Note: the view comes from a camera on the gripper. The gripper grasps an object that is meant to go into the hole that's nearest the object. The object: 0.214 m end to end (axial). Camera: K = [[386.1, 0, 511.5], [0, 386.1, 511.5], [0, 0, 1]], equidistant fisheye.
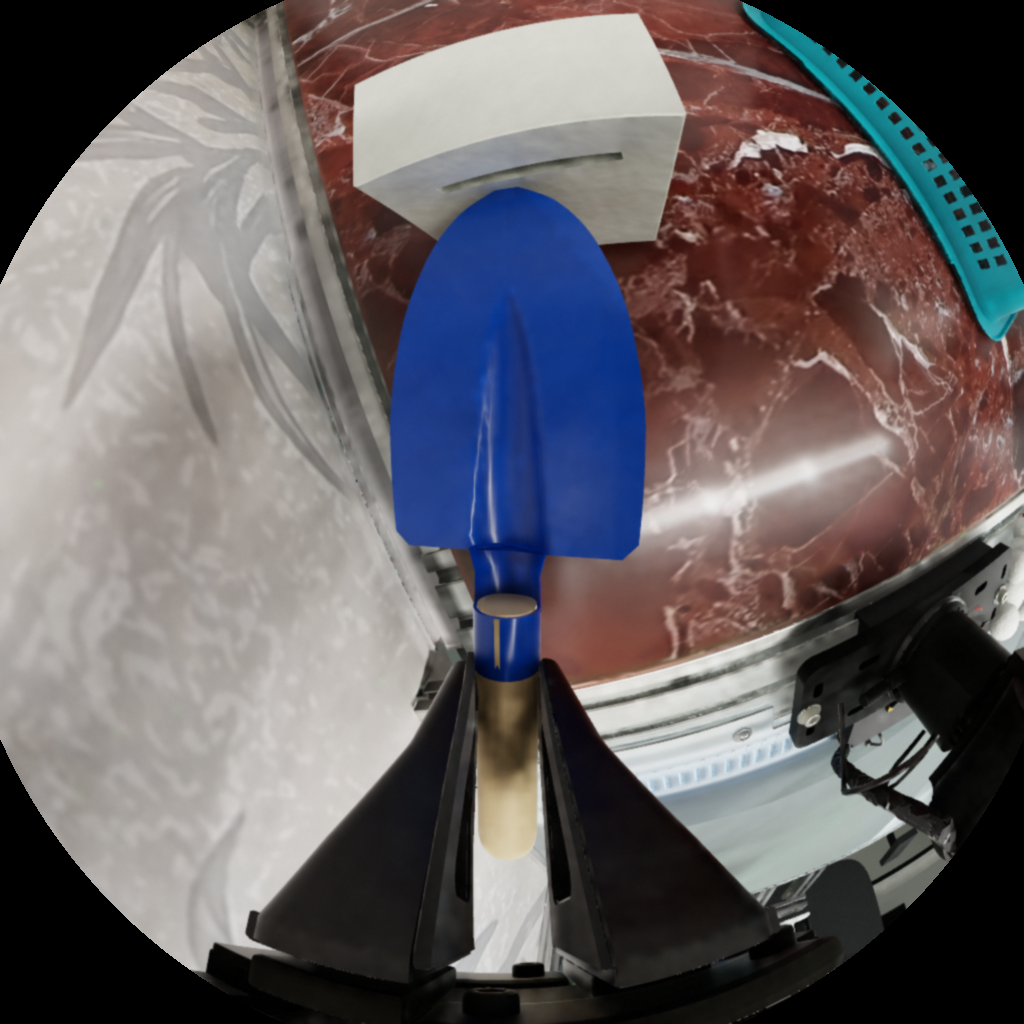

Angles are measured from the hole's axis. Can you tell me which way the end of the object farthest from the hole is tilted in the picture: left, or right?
Left

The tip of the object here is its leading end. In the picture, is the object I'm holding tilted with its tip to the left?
No

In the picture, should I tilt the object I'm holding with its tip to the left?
Yes

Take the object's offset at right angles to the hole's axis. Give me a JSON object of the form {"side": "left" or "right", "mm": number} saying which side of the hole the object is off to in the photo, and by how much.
{"side": "left", "mm": 6.2}

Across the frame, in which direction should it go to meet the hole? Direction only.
right

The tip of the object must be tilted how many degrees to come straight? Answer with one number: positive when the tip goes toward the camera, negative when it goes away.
+7°

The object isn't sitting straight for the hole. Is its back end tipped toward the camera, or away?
Toward

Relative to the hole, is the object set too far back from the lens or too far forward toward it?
Too far back from the lens, 7.7 mm.

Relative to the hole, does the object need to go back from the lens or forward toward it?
Forward toward the lens, 7.7 mm.
